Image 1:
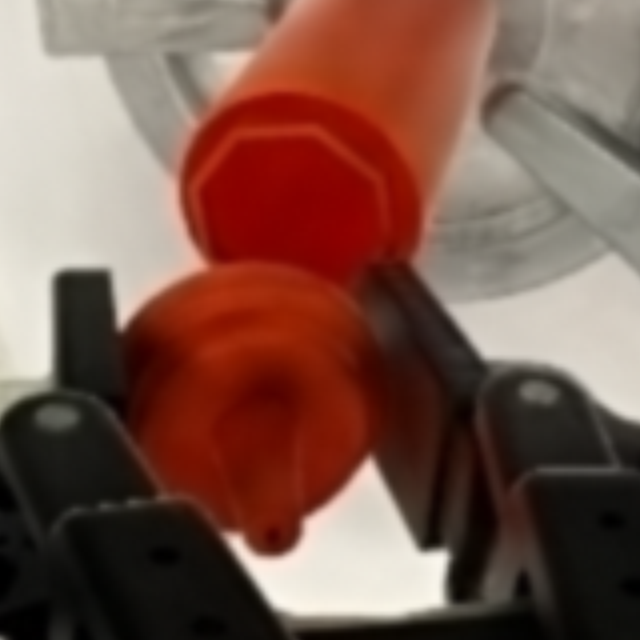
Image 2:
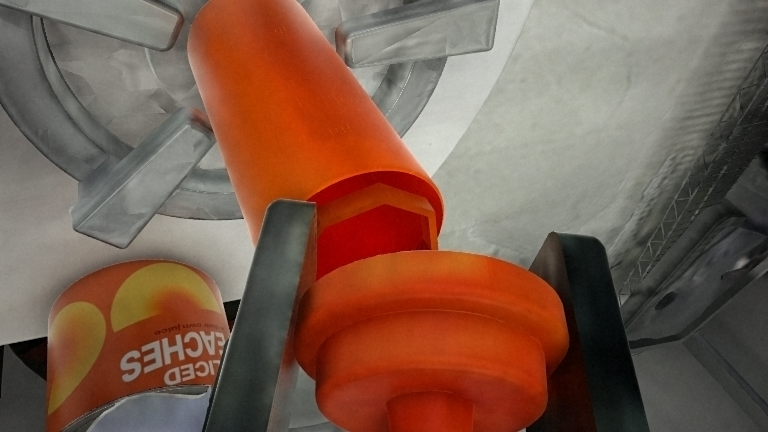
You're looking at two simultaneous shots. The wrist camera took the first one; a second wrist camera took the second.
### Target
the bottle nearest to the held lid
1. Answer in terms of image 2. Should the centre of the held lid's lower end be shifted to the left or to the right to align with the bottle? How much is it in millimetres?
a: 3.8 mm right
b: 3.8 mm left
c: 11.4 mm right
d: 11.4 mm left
b
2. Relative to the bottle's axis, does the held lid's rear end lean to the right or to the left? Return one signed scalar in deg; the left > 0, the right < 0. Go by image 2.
26
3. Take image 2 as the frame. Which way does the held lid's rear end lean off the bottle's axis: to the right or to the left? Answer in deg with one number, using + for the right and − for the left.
-26
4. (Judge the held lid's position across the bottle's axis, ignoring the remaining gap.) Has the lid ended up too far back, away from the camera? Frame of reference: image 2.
No
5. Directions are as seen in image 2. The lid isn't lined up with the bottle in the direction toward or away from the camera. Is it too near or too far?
Too near
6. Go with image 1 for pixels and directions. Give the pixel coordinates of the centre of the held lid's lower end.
(242, 389)
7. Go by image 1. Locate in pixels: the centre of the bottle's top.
(290, 221)
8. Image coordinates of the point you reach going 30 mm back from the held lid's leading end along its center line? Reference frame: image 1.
(283, 525)
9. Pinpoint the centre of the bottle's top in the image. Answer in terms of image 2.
(367, 261)
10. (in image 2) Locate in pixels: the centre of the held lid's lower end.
(428, 322)
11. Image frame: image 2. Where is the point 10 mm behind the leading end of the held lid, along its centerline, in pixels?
(428, 395)
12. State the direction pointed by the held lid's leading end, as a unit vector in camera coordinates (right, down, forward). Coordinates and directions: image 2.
[0.05, -0.78, 0.62]
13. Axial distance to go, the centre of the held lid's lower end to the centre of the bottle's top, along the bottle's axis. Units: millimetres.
22.5 mm
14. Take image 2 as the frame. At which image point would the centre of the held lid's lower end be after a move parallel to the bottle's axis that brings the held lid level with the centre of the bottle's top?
(367, 213)
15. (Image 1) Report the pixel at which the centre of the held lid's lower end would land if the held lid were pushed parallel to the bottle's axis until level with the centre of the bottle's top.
(289, 297)
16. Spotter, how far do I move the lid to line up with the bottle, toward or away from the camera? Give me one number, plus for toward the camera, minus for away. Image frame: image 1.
+11.0 mm
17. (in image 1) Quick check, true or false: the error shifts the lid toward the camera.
False
